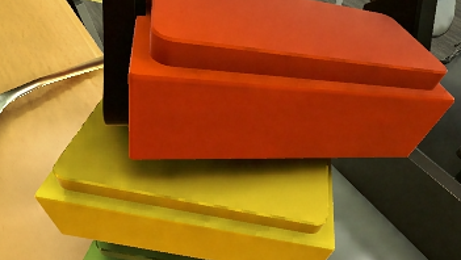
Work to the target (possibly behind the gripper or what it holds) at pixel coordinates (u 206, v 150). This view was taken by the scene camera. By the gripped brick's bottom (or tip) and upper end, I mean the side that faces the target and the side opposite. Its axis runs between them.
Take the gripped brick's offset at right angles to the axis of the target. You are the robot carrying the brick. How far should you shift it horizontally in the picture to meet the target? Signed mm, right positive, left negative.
-14.5 mm

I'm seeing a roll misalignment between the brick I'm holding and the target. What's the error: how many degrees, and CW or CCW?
19° CCW

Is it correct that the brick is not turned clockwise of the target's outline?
Yes

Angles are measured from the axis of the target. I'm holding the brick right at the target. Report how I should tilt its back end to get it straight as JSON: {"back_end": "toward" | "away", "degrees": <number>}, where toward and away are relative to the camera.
{"back_end": "toward", "degrees": 6}

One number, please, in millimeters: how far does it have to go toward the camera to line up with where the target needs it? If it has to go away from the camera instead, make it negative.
+11.0 mm

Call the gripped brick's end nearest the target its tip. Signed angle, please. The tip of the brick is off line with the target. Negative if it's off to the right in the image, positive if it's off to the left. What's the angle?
6°

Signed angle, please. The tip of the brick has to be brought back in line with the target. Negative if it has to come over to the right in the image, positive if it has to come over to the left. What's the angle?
-6°
